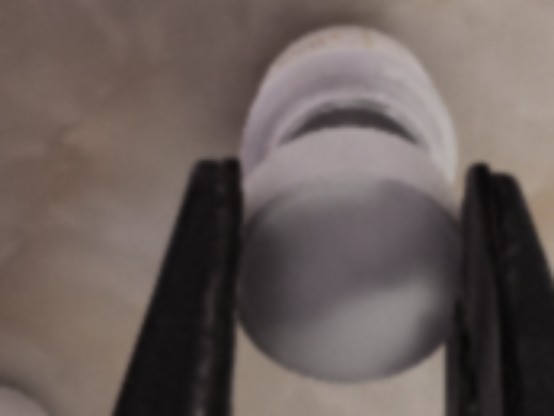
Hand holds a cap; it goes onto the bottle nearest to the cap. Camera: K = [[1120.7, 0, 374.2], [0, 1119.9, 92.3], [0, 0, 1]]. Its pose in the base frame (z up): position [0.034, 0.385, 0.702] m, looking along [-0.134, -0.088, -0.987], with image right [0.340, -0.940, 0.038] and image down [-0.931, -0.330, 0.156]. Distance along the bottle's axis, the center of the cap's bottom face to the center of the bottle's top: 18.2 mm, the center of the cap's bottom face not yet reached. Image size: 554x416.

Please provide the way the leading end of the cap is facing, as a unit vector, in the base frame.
[0.20, 0.09, -0.97]

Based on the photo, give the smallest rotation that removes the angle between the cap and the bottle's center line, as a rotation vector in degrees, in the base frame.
[-5, 12, 0]

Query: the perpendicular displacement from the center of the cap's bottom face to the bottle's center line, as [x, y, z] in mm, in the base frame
[1.9, -0.2, 0.0]

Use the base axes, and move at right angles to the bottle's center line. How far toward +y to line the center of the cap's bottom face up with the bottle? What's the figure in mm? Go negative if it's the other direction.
0

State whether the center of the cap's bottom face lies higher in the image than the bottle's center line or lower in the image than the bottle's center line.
Lower

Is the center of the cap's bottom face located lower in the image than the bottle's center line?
Yes

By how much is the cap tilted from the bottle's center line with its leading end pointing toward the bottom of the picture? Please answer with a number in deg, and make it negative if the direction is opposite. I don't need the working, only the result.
-12.9

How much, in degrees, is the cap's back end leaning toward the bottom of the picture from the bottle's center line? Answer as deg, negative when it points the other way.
12.9

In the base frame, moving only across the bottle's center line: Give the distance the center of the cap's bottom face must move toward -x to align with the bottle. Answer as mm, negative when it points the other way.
-2
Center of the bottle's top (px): (351, 183)
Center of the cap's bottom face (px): (347, 230)
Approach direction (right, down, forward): [-0.04, -0.16, 0.99]
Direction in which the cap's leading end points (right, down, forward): [-0.05, -0.37, 0.93]
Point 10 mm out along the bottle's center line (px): (352, 201)
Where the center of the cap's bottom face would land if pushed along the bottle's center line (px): (345, 195)
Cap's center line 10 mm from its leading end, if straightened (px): (349, 254)
